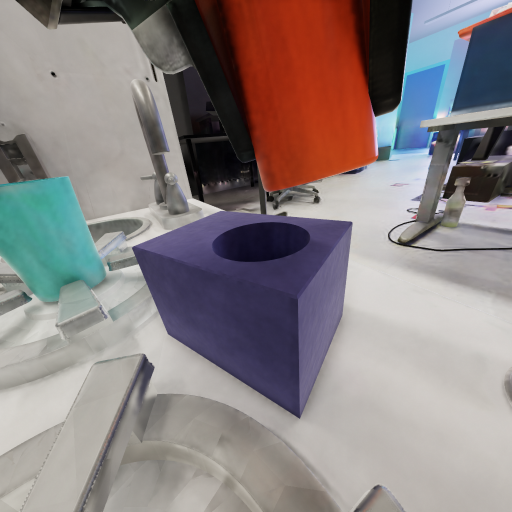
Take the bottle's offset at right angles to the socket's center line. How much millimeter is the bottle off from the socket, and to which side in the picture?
20 mm to the right
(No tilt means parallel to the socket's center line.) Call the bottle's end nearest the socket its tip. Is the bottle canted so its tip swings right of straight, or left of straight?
Right
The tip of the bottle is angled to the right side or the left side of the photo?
It is angled to the right side.
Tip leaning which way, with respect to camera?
Toward the camera.
